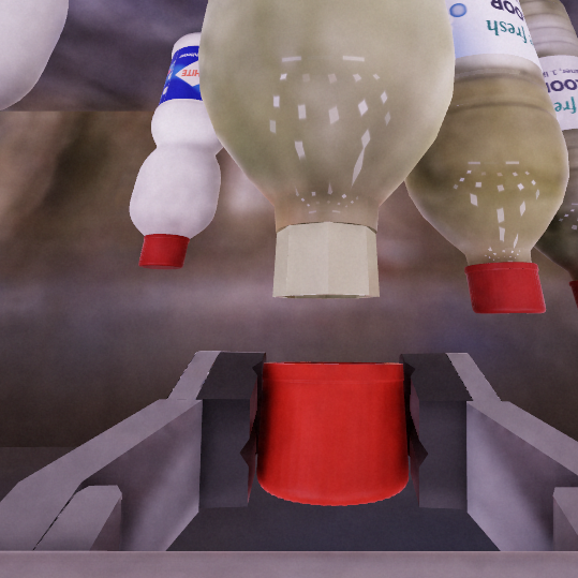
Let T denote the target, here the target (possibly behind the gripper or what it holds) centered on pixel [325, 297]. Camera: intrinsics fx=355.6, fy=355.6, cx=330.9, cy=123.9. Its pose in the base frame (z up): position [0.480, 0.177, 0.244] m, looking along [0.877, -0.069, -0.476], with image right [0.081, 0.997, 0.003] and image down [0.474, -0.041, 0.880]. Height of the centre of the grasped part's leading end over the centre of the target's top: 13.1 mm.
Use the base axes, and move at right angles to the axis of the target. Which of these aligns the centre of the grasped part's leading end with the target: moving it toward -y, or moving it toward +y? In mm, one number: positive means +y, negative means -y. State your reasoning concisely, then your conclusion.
Move to the right ≈ -1.7 mm, along [0.09, 1.00, 0.00]
Move further from the camera ≈ 0.6 mm, along [1.00, -0.09, 0.00]
y: -1.7 × 1.0 + 0.6 × -0.09 = -1.8 mm
Answer: -1.8

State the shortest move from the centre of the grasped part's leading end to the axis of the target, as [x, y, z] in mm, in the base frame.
[0.4, -1.7, 0.0]

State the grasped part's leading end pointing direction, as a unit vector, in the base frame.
[0.08, 0.00, -1.00]

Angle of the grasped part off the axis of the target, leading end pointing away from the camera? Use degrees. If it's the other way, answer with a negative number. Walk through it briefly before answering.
If it were straight, the grasped part would be seen about 95° from end-on
It's seen about 91° from end-on
Its rear end leans 95 - 91 = 4° nearer to the camera, so its leading end points further from the camera
Answer: 4

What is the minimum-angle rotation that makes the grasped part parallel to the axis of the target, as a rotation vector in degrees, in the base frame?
[0, 5, 0]

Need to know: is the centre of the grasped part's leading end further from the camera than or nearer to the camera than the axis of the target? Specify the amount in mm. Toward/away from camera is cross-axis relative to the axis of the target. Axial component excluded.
Unclear from this view: probably between 16.0 mm nearer and 6.0 mm further. A closer look or another angle would help.

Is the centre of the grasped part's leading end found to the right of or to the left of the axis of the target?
Right

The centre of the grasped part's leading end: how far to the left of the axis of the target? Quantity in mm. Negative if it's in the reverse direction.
-1.7

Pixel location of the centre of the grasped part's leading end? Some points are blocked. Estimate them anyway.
x=333, y=362

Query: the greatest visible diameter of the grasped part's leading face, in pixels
142

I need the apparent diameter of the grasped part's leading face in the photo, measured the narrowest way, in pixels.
3

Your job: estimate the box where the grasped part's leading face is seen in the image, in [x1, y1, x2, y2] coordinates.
[262, 361, 404, 364]

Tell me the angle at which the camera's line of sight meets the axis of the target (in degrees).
87

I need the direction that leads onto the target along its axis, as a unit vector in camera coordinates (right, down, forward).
[0.00, -0.88, 0.48]

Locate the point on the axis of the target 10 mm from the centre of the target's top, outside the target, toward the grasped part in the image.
x=325, y=346

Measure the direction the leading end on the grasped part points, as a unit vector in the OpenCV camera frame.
[0.01, -0.84, 0.55]

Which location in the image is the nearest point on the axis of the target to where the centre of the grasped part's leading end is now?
x=325, y=362

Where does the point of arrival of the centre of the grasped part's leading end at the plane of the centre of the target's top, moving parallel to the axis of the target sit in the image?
x=332, y=296
